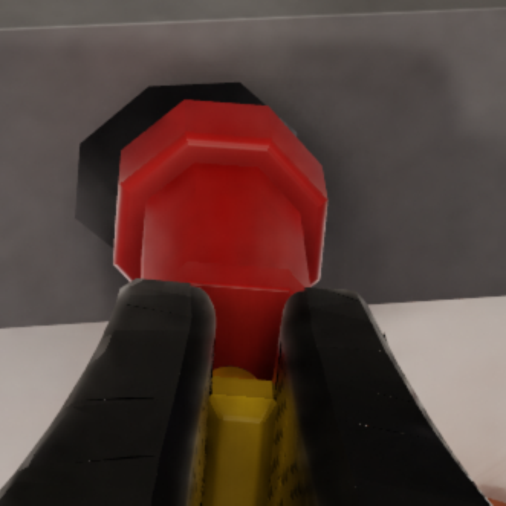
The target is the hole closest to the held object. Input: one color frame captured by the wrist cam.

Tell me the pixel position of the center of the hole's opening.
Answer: [185, 175]

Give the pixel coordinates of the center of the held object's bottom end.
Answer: [217, 192]

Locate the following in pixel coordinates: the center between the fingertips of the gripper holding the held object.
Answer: [231, 409]

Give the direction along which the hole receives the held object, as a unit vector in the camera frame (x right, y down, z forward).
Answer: [-0.16, -0.46, 0.87]

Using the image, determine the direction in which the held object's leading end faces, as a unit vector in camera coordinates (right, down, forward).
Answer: [0.03, -0.22, 0.97]

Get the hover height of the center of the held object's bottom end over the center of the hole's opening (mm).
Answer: 6.0 mm

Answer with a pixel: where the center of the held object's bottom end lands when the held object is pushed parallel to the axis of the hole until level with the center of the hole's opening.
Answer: [204, 154]

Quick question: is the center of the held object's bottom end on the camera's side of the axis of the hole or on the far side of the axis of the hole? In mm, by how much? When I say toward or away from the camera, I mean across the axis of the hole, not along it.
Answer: Camera's side, 1.7 mm

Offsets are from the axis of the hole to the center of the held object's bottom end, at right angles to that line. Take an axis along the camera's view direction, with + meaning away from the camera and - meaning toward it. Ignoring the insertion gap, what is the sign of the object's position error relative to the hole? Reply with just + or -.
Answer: -

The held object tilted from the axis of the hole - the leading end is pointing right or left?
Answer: Right

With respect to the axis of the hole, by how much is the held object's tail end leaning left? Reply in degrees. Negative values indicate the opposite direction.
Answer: +6

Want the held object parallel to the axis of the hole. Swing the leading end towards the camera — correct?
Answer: Yes
